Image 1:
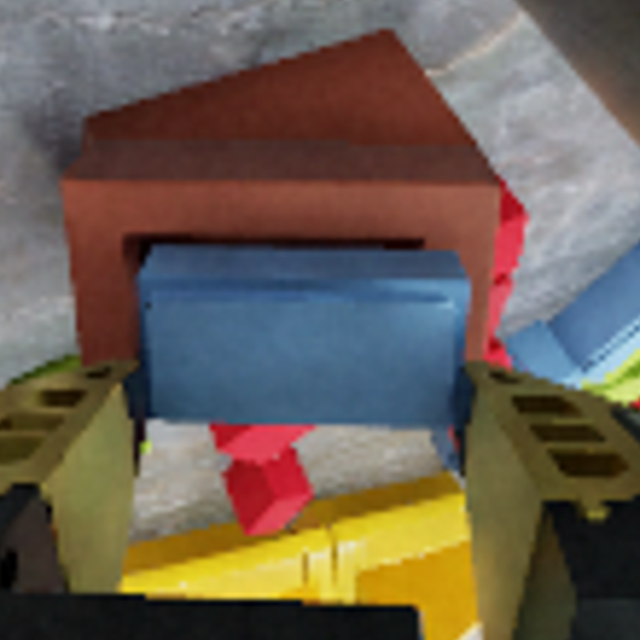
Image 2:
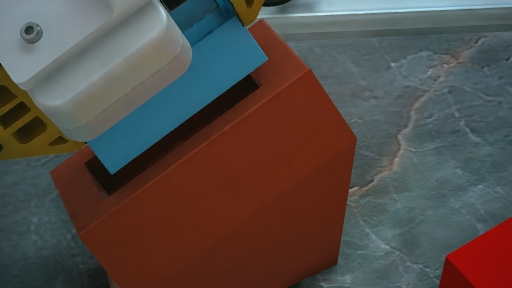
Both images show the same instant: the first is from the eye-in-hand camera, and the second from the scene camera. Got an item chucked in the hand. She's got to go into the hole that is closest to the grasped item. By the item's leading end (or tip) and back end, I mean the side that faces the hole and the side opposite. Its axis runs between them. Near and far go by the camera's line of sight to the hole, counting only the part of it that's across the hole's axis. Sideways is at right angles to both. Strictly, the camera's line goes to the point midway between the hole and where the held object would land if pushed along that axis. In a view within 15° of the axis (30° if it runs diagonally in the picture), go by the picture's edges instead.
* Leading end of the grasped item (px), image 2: [180, 103]
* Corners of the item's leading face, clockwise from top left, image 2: [96, 145], [245, 35], [268, 59], [111, 175]
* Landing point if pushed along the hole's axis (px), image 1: [303, 307]

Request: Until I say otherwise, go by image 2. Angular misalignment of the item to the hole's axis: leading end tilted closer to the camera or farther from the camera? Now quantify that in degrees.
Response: Closer, 4°

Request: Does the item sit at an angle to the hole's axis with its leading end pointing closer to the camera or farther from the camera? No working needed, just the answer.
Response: Closer
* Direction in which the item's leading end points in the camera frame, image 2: [0.54, 0.74, 0.40]
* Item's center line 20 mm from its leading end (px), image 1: [300, 355]
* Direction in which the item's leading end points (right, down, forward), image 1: [0.06, -0.35, 0.94]
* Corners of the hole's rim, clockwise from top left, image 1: [122, 234], [424, 237], [415, 371], [133, 365]
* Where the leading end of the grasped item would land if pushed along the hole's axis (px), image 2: [188, 114]
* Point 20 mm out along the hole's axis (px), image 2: [138, 81]
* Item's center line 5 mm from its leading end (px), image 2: [172, 92]
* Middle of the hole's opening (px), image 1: [272, 304]
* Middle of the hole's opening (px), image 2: [171, 125]
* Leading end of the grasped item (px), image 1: [303, 317]
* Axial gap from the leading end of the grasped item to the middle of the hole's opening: 4.9 mm
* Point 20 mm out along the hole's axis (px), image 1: [267, 347]
